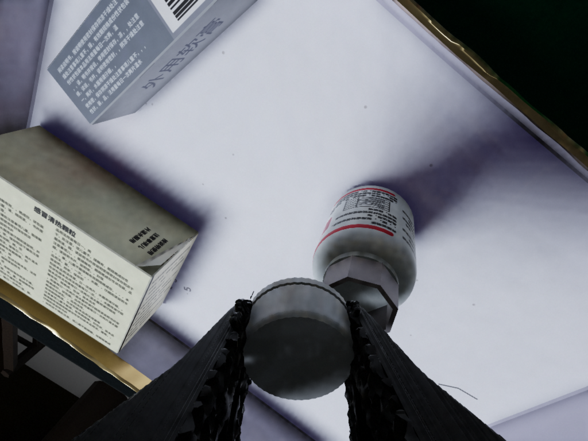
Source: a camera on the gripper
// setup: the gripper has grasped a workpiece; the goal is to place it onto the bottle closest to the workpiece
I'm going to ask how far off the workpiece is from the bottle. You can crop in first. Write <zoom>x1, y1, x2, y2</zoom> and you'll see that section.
<zoom>150, 111, 480, 441</zoom>
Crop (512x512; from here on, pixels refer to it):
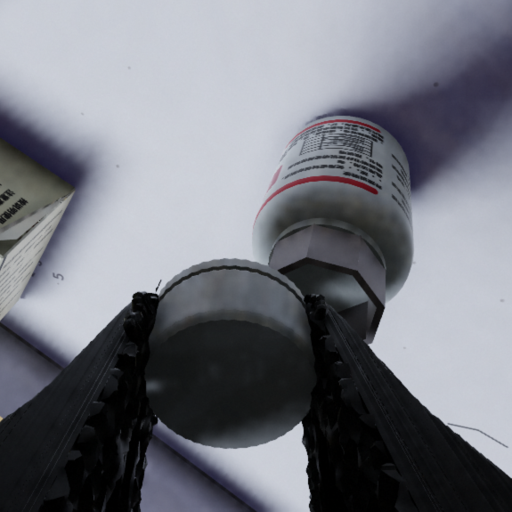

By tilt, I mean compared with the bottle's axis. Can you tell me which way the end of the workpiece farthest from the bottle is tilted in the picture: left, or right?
Right

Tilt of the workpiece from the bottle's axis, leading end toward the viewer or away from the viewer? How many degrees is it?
7.1° away

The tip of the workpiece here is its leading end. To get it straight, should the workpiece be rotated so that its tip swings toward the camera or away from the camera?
Toward the camera

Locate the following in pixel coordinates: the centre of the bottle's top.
(319, 309)

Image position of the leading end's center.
(230, 324)

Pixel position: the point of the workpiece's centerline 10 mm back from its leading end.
(229, 363)

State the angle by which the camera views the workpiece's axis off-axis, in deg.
39.7

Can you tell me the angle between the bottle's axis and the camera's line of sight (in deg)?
42.2

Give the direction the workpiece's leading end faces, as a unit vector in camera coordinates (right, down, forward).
[0.03, -0.40, 0.92]

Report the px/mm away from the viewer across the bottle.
3.9

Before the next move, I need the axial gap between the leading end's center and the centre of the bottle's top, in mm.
9

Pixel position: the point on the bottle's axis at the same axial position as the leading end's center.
(313, 341)

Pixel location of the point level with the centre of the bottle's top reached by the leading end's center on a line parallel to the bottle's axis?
(241, 294)
